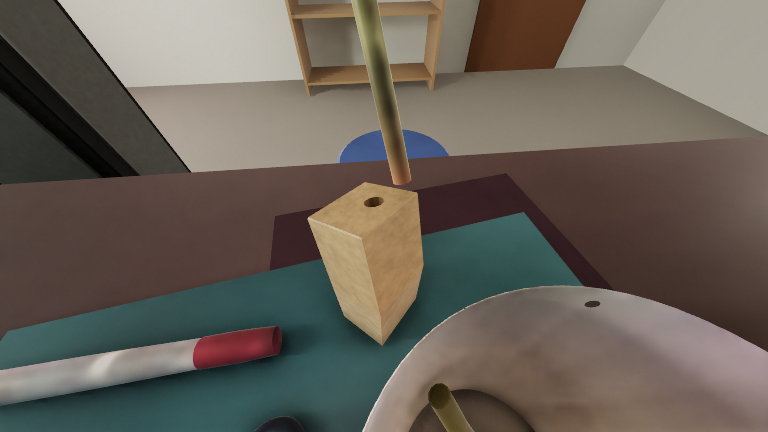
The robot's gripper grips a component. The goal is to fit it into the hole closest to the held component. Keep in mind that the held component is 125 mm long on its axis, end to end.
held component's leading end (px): (402, 181)
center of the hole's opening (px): (373, 201)
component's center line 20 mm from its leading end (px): (389, 117)
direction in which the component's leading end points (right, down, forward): [0.23, 0.85, 0.48]
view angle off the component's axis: 68°
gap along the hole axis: 5.7 mm
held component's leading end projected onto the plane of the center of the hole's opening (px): (404, 196)
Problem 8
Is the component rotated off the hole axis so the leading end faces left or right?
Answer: right
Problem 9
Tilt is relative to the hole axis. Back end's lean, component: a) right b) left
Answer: b
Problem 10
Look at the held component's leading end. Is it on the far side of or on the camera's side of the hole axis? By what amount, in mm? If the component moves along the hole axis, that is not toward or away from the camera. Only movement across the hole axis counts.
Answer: 0.5 mm to the far side
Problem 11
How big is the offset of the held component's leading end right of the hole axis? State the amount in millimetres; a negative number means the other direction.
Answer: 10.4
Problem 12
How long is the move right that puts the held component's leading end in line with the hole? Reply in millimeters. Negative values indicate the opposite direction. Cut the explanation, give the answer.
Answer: -10.4
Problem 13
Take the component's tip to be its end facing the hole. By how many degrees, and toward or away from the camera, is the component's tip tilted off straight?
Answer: 3 degrees, toward the camera.
